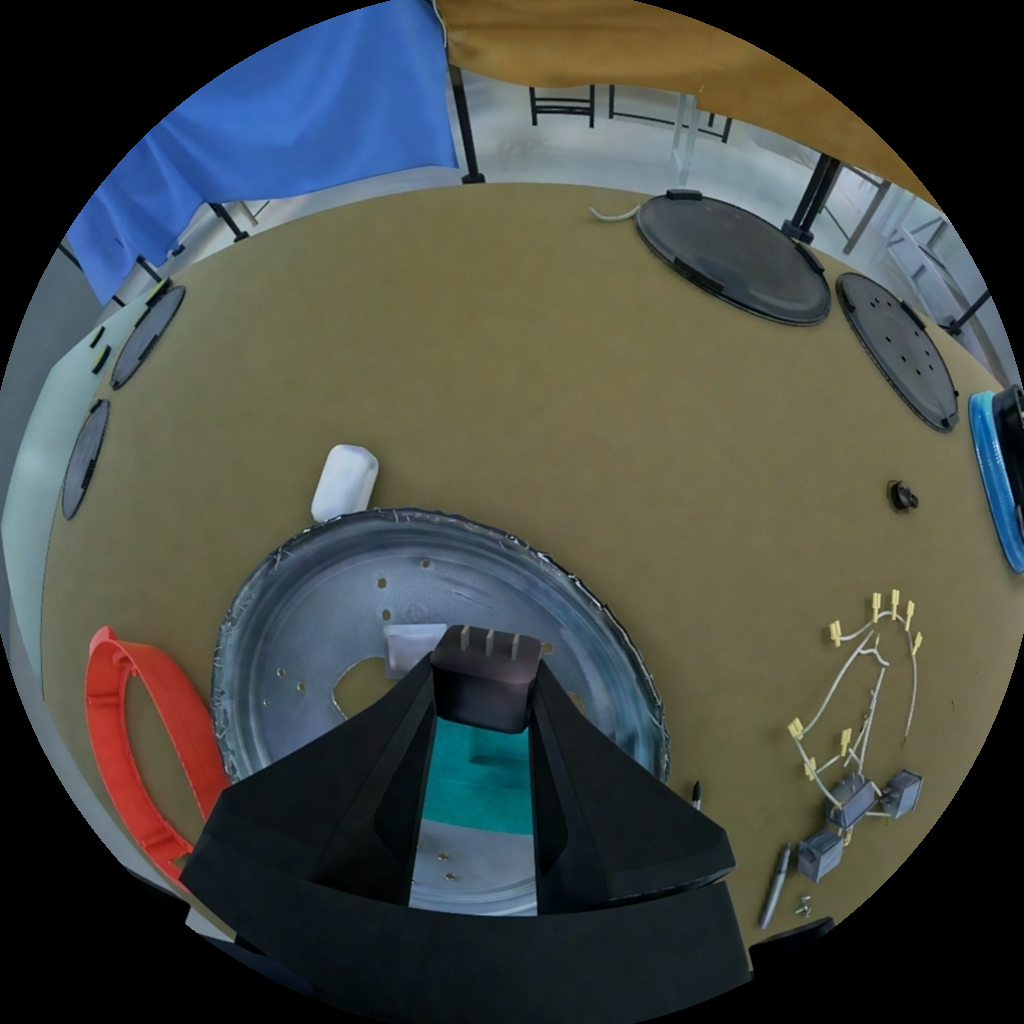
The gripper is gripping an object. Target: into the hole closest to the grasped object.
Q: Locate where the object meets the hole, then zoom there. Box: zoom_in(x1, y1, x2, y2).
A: zoom_in(310, 580, 580, 850)
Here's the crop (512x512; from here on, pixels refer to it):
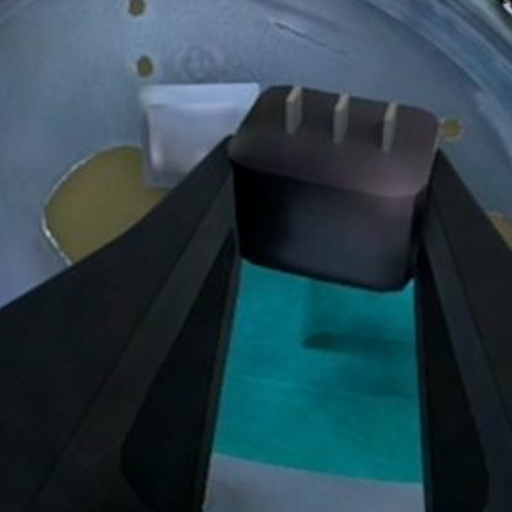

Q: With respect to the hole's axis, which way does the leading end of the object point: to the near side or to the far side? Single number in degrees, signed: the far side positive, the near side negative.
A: +13

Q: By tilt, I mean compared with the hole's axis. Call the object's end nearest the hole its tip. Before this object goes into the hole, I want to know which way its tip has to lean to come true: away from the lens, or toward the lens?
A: Toward the lens

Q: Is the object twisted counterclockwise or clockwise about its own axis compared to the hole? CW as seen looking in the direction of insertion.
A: clockwise

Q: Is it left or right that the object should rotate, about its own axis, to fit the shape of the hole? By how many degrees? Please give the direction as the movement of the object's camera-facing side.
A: 4 deg right

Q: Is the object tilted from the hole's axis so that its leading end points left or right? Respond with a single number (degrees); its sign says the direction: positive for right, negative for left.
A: -1

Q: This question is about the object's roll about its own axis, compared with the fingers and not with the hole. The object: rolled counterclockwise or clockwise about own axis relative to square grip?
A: clockwise

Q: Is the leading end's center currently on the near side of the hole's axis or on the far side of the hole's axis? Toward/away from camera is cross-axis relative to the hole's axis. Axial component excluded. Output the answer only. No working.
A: near side

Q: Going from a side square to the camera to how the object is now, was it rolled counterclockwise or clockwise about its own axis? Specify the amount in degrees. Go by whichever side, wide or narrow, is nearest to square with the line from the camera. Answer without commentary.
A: 13 deg clockwise

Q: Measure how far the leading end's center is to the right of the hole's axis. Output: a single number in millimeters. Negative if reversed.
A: -7

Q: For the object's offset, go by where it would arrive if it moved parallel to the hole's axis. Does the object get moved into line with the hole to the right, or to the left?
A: right
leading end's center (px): [333, 233]
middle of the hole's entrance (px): [372, 317]
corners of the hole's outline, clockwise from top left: [306, 274], [451, 289], [448, 363], [281, 344]
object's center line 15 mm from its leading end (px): [335, 167]
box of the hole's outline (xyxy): [281, 274, 451, 363]
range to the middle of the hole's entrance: 14.1 cm
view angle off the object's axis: 43 deg
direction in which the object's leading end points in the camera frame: [-0.06, 0.95, 0.29]
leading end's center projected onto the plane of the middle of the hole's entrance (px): [330, 351]
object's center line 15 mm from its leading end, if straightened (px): [335, 154]
